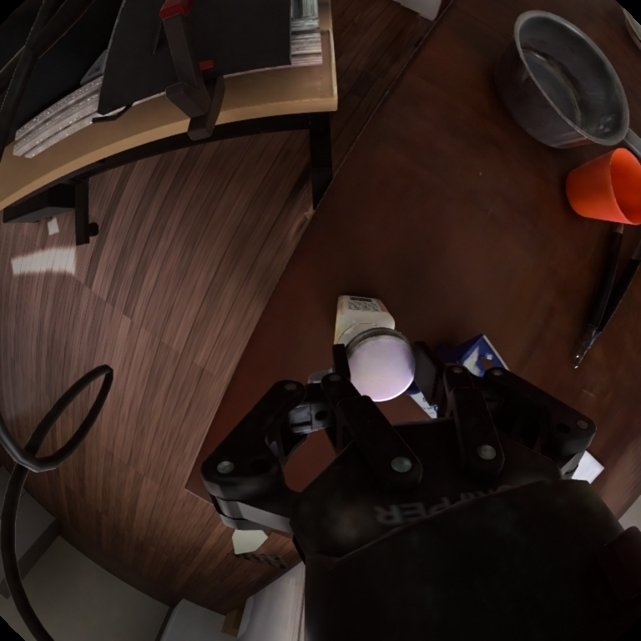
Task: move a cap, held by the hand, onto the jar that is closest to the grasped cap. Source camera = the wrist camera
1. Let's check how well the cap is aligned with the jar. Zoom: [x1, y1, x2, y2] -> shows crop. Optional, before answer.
[290, 300, 440, 450]
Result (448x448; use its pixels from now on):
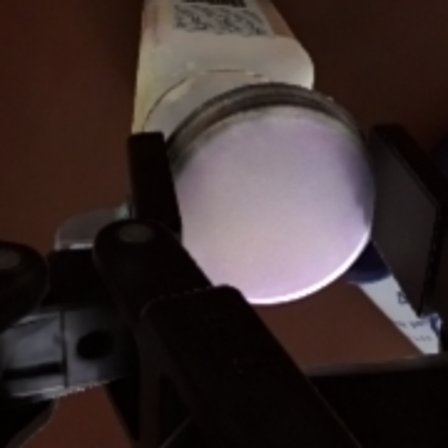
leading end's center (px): (263, 186)
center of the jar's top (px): (228, 168)
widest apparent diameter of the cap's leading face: 225 px
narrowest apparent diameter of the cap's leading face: 193 px
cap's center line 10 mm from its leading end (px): (272, 210)
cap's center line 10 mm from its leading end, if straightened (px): (269, 206)
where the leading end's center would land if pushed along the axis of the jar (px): (254, 157)

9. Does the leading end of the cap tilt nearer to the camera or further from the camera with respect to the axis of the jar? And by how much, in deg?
nearer, 6°

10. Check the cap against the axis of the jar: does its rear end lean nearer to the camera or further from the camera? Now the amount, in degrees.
further, 6°

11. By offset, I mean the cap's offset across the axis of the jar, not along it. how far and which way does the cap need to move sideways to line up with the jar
6.0 mm left

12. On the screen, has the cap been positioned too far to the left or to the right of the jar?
It has been positioned too far to the right.
